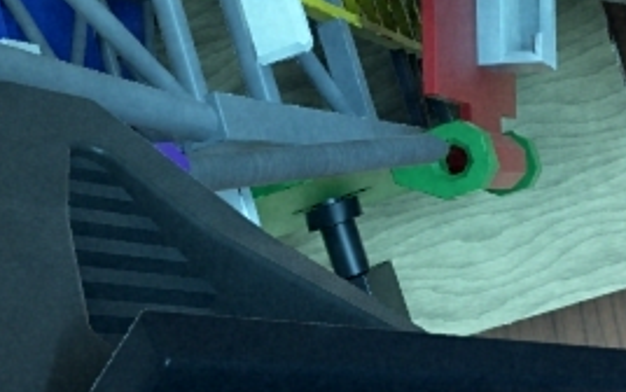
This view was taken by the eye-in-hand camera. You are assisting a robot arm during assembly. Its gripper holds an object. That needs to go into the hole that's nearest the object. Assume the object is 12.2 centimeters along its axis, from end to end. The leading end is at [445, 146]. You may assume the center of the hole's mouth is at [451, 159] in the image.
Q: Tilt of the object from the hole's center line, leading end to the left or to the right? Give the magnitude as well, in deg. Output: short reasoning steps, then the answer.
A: Leading end at [445, 146]
50 mm back along its center line: [293, 163]
If it were straight, that would be at [373, 138]
The difference has a component of 85.0 px to the left
At about 5.76 px/mm, that's 85.0 / 5.76 = 14.8 mm
Its rear end leans asin(14.8 / 50) = 17° that way, so its leading end points to the right
=> 17° right
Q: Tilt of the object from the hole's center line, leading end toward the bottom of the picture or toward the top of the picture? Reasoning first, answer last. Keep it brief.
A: Leading end at [445, 146]
50 mm back along its center line: [293, 163]
If it were straight, that would be at [373, 138]
The difference has a component of 24.4 px toward the bottom of the picture
At about 6.05 px/mm, that's 24.4 / 6.05 = 4.0 mm
Its rear end leans asin(4.0 / 50) = 5° that way, so its leading end points toward the top of the picture
=> up
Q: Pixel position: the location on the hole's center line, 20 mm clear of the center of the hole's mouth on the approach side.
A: [429, 158]
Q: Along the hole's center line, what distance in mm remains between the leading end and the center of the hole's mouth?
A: Unclear from nearly end-on: about 4 to 31 mm. A side view would help.
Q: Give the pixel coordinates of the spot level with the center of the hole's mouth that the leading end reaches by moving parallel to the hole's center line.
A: [466, 149]
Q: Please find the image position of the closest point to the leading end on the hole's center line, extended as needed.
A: [429, 158]
